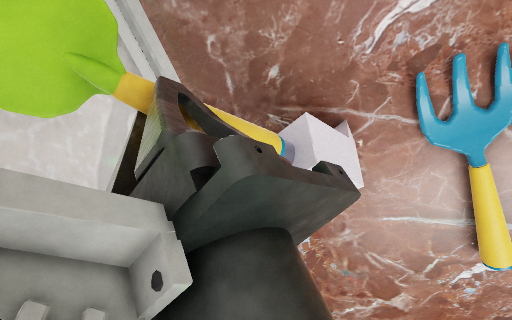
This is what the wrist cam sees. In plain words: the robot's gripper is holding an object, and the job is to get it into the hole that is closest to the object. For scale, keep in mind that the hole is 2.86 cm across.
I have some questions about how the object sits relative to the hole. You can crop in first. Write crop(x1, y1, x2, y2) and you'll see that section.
crop(180, 70, 390, 280)
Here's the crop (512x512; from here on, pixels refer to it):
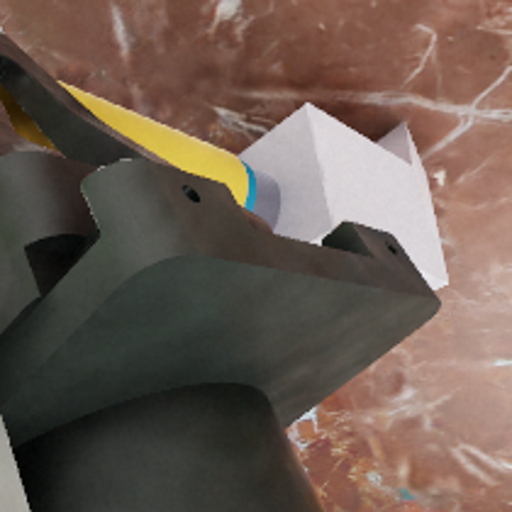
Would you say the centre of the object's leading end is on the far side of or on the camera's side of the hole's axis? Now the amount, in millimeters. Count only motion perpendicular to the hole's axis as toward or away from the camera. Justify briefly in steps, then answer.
Leading end at [225, 205], hole at [244, 216]
Gap along the axis ≈ 10.8 mm
Pushed straight in, it lands at [252, 218]
Its miss has a component of 8.1 px towards the camera
Scale that way ≈ 2.17 px/mm
Offset = 8.1 / 2.17 = 3.7 mm
Answer: 3.7 mm to the camera's side
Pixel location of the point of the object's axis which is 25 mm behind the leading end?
[155, 173]
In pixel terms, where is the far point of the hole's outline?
[218, 204]
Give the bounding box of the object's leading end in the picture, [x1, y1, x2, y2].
[193, 161, 259, 251]
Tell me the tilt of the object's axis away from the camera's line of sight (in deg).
53
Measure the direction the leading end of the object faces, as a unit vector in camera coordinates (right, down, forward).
[0.75, 0.32, 0.57]
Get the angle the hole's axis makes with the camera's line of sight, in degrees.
52
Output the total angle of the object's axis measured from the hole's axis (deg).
1
